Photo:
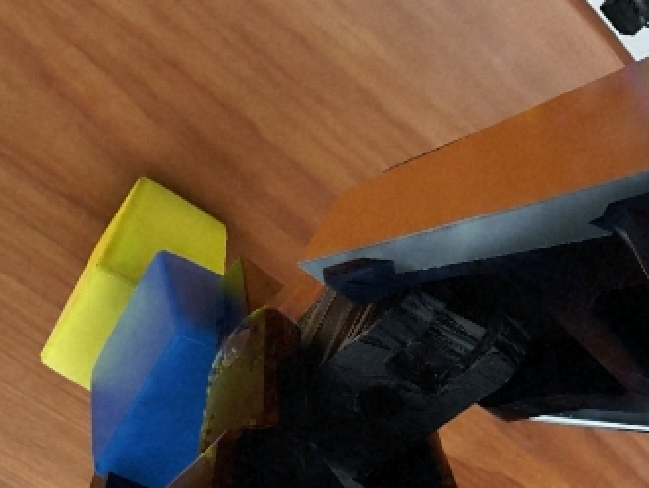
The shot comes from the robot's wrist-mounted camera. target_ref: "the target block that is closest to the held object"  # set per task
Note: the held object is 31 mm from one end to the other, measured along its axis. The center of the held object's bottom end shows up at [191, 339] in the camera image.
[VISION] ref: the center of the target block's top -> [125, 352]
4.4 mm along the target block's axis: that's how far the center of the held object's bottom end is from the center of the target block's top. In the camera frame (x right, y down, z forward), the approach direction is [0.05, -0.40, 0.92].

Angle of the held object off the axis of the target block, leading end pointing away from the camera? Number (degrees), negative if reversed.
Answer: 5
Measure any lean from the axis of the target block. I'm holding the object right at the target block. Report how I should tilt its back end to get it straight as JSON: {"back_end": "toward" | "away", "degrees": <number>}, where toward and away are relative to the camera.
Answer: {"back_end": "away", "degrees": 5}
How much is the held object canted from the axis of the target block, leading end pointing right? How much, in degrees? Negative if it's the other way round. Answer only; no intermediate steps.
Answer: -12
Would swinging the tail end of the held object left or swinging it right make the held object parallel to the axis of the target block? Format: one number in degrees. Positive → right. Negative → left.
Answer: -12
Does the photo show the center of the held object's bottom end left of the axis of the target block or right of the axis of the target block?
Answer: right
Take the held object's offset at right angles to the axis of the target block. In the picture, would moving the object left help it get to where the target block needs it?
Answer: Yes
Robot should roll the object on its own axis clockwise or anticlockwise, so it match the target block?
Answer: clockwise
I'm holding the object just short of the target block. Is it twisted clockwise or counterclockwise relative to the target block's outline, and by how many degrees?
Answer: Counterclockwise, 3 degrees.
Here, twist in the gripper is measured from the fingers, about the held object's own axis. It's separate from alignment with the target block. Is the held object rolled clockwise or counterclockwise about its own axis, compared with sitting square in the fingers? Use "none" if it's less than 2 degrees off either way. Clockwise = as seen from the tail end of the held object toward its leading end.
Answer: counterclockwise
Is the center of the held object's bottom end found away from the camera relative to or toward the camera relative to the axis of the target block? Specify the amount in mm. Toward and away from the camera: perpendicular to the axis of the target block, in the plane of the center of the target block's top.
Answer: 9.4 mm toward
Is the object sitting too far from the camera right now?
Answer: No
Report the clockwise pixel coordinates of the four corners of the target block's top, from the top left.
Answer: [96, 264], [223, 337], [151, 426], [36, 364]
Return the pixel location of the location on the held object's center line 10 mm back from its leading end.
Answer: [199, 367]
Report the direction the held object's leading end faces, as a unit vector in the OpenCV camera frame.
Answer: [-0.17, -0.36, 0.92]
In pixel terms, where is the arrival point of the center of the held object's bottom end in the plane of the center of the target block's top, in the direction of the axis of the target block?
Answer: [192, 328]
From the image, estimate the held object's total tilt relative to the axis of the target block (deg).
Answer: 13
